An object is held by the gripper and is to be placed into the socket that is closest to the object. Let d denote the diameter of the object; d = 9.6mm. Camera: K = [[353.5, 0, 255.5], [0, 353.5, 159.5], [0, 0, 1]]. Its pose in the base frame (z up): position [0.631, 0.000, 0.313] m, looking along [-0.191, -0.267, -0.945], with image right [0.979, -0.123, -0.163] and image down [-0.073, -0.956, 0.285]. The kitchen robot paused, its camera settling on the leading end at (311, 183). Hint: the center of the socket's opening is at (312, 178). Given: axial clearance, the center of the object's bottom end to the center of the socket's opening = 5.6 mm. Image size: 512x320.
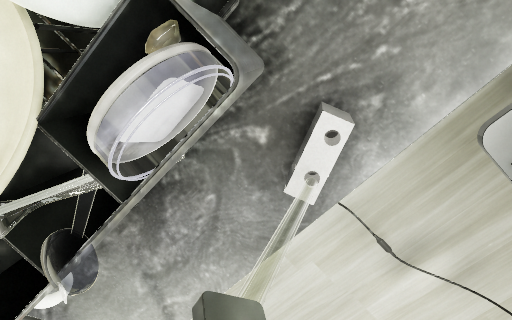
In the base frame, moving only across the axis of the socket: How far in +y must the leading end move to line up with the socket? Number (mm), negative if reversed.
+1.9
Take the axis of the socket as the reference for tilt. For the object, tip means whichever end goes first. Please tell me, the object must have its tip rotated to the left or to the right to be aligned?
To the left.
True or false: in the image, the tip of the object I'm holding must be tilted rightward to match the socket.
False
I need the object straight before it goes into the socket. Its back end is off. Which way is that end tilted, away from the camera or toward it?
Toward the camera.
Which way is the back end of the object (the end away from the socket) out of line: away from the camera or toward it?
Toward it
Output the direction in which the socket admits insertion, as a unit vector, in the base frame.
[0.00, 0.00, -1.00]
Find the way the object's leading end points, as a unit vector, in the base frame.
[0.12, -0.09, -0.99]
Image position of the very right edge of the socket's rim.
(320, 178)
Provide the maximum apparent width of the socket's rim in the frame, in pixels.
16 px
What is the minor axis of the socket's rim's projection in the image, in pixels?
15 px
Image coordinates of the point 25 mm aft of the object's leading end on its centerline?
(306, 192)
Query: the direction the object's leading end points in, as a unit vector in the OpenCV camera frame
[0.29, -0.21, 0.93]
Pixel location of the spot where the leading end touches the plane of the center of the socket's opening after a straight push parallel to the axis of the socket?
(311, 180)
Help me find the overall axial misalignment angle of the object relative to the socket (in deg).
8°
